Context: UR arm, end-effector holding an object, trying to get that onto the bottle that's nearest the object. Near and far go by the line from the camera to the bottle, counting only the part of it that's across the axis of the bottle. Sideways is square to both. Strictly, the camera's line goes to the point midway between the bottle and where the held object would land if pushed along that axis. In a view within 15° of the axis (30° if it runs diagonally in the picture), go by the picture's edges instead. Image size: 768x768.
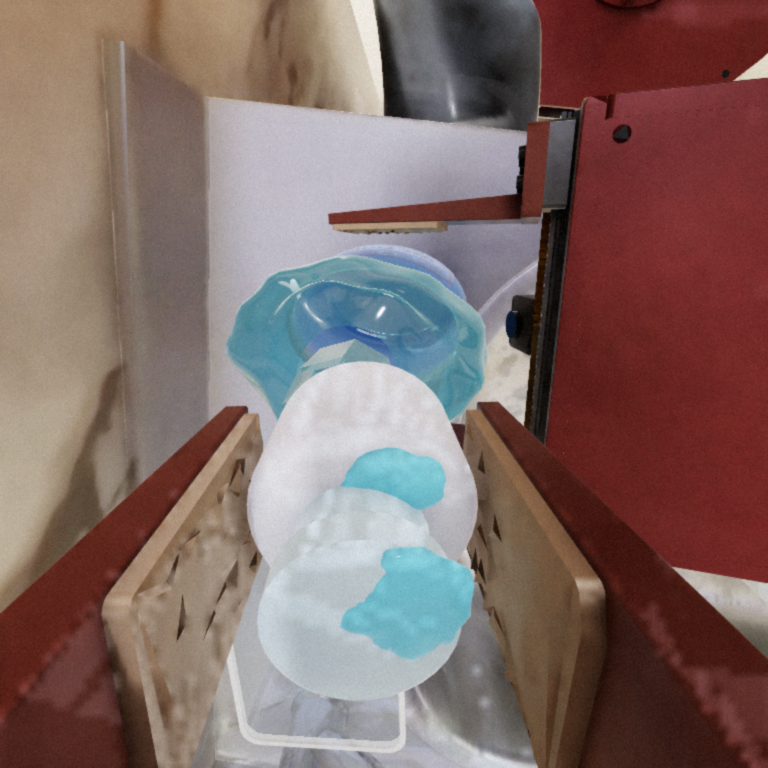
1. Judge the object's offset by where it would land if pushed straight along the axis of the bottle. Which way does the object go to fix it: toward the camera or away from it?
Away from the camera, 5 mm.

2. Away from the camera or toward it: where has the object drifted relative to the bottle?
Toward it

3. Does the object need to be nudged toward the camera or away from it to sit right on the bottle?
Away from it

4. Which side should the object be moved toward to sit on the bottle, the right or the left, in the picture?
left

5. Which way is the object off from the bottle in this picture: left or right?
right

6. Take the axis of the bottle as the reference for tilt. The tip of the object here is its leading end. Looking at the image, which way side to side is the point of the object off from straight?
Left
